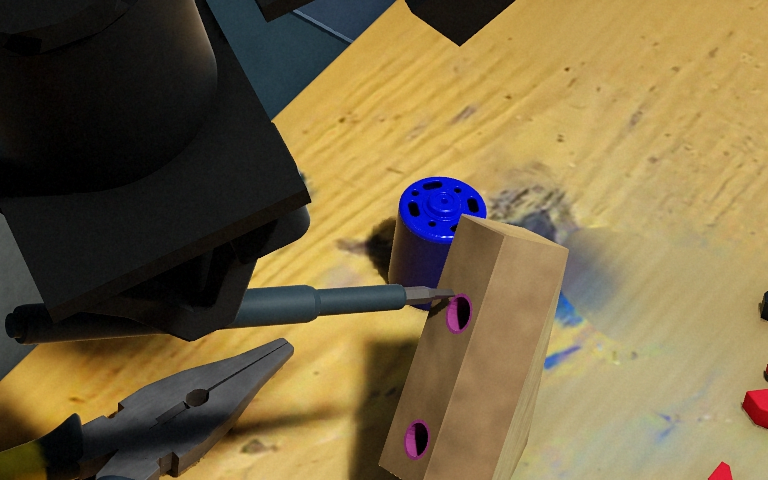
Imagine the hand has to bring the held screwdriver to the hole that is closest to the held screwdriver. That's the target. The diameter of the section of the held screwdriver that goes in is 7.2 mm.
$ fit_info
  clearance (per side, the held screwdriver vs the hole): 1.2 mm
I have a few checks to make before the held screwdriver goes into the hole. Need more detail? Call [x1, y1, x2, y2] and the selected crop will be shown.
[360, 230, 480, 350]
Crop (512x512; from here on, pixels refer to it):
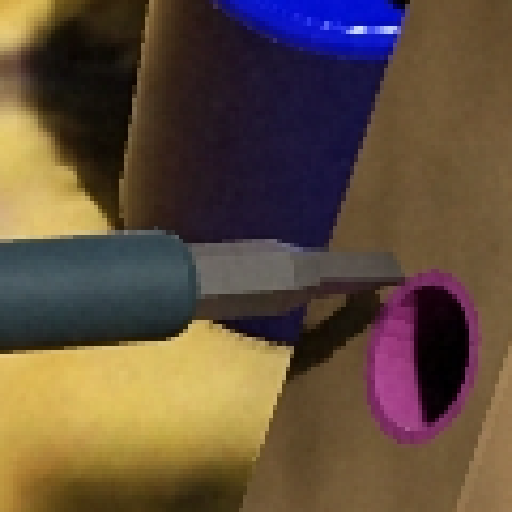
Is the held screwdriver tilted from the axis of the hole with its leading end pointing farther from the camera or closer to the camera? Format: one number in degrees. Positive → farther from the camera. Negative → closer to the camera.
-4
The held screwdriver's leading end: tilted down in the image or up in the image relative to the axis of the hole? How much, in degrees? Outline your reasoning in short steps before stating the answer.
Leading end at [398, 267]
20 mm back along its center line: [139, 287]
If it were straight, that would be at [160, 216]
The difference has a component of 73.4 px down in the image
At about 15.63 px/mm, that's 73.4 / 15.63 = 4.7 mm
Its tail end leans asin(4.7 / 20) = 14° that way, so its leading end points up in the image
Answer: 14 degrees up
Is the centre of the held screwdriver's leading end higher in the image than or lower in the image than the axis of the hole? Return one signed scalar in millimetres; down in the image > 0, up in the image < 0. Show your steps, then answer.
Leading end at [398, 267], hole at [421, 357]
Gap along the axis ≈ 2.1 mm
Pushed straight in, it lands at [423, 273]
Its miss has a component of 82.9 px up in the image
Scale that way ≈ 15.41 px/mm
Offset = 82.9 / 15.41 = 5.4 mm
Answer: -5.4
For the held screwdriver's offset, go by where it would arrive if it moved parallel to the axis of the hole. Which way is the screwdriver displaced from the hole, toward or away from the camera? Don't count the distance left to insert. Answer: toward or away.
away
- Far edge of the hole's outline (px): [376, 347]
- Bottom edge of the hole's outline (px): [406, 429]
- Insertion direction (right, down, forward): [0.77, 0.17, 0.61]
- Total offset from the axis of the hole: 5.6 mm
